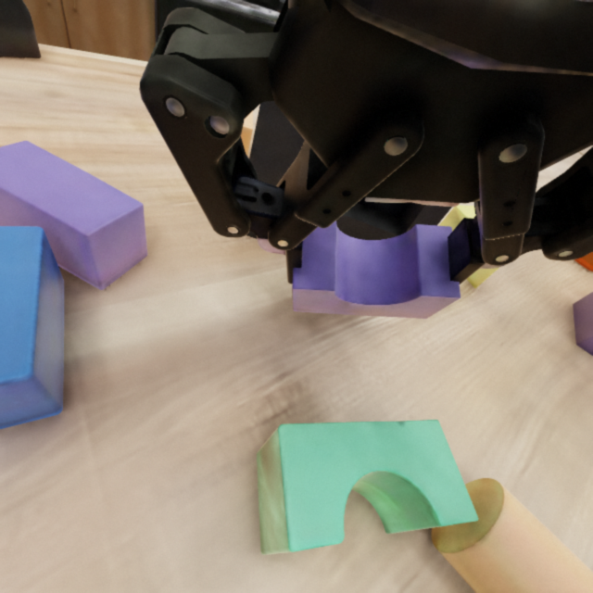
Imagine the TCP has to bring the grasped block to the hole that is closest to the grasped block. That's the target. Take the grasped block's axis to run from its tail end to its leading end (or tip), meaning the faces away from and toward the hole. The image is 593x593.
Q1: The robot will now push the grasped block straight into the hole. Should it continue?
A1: Not yet. Swing the grasped block's tail end 25.2° to the near side, pivoting on its leading end. Roll it 15.4° clockwise, as seen from its tail end. Shift the grasped block 3.7 mm to the near side. Then guide it straight in.
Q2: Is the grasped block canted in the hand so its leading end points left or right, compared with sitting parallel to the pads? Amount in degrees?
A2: Left, 1.0°
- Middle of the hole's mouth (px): (365, 192)
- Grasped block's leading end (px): (365, 240)
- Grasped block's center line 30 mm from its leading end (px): (365, 292)
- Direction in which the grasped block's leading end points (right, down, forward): [0.07, -0.95, 0.31]
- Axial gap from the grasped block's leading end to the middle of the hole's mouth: 46.2 mm
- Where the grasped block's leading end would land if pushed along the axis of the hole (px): (365, 197)
